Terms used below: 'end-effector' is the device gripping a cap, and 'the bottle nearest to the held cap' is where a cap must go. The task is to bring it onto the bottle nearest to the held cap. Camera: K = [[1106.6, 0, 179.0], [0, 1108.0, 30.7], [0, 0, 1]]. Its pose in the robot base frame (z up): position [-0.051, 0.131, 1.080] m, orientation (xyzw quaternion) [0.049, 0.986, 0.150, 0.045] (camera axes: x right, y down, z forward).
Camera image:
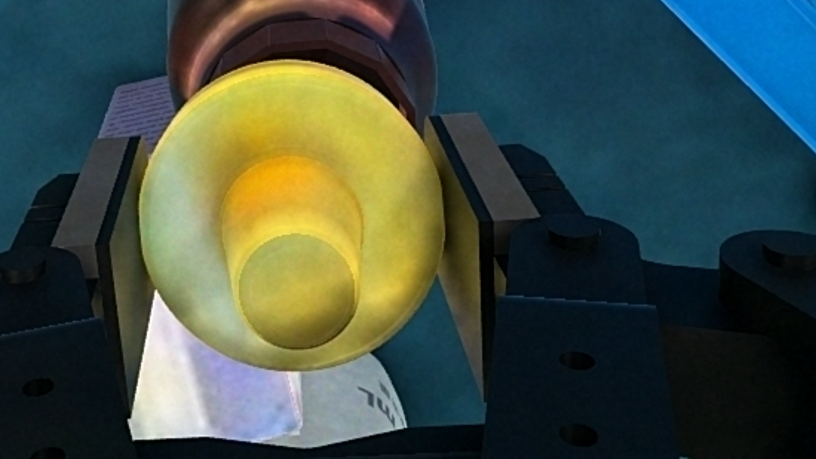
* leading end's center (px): (288, 199)
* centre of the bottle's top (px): (307, 144)
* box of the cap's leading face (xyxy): [149, 59, 430, 336]
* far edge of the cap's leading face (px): (297, 337)
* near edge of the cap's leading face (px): (278, 59)
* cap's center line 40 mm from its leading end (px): (295, 278)
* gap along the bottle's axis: 14.8 mm
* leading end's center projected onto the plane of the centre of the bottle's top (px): (286, 157)

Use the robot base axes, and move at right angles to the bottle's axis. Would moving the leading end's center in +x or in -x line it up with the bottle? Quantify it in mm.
-x, 3.4 mm

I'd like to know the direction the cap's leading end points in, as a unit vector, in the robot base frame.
[0.02, 0.24, -0.97]

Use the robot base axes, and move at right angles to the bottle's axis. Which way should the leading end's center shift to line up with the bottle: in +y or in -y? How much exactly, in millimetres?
-y, 1.9 mm

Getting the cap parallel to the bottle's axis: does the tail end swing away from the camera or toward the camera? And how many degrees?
away, 14°

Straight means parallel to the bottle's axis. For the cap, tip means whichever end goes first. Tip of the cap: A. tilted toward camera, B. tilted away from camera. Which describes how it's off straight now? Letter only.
B

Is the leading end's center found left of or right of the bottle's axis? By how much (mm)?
left, 3.4 mm

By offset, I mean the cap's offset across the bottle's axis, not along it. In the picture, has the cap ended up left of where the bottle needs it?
Yes

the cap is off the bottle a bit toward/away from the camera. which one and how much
away, 2.0 mm

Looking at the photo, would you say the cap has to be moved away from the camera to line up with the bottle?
No

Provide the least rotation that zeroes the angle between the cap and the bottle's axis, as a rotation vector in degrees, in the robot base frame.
[-14, 1, 0]
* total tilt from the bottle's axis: 14°
